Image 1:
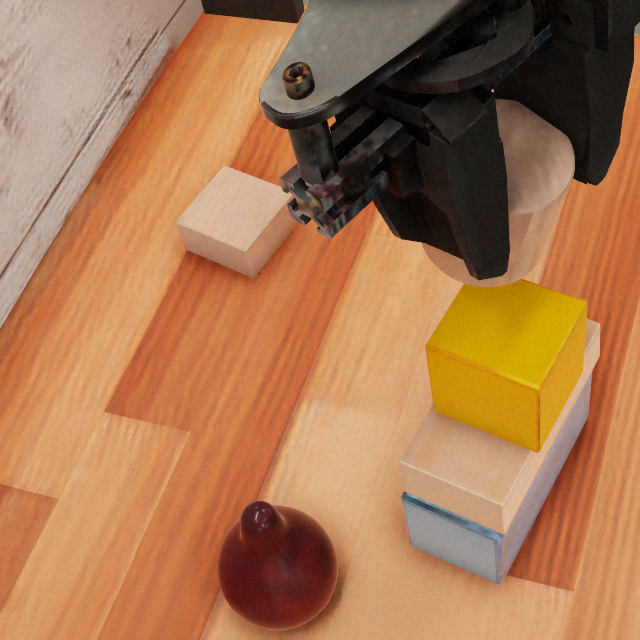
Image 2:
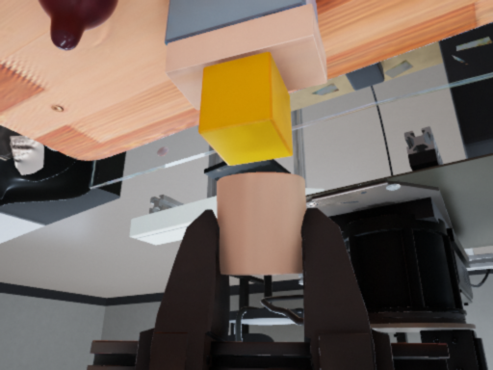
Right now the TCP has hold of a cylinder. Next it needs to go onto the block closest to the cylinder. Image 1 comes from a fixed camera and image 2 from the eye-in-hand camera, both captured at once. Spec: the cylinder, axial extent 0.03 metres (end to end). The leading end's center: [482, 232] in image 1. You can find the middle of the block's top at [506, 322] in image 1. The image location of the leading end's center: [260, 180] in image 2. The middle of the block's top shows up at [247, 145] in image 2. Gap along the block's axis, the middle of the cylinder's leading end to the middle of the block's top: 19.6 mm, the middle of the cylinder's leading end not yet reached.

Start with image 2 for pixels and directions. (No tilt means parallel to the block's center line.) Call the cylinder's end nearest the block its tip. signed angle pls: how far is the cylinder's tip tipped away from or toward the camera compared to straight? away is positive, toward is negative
-13°
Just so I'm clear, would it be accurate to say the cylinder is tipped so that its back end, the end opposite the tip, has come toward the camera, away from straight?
No
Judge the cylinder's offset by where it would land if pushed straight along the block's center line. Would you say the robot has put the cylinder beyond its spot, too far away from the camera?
No
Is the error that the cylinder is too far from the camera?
No
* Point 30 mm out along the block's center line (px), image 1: [504, 239]
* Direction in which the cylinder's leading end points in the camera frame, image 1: [-0.03, 0.47, 0.88]
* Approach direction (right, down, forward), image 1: [0.14, 0.60, 0.79]
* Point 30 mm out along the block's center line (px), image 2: [247, 221]
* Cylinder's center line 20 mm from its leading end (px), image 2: [262, 240]
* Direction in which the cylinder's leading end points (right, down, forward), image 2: [-0.02, -0.99, 0.17]
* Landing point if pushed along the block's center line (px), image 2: [260, 129]
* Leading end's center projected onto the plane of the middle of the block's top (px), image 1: [484, 286]
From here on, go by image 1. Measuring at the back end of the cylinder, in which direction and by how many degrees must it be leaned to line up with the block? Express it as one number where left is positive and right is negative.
+10°
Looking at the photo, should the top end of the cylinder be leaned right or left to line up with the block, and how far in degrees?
Left, 10°
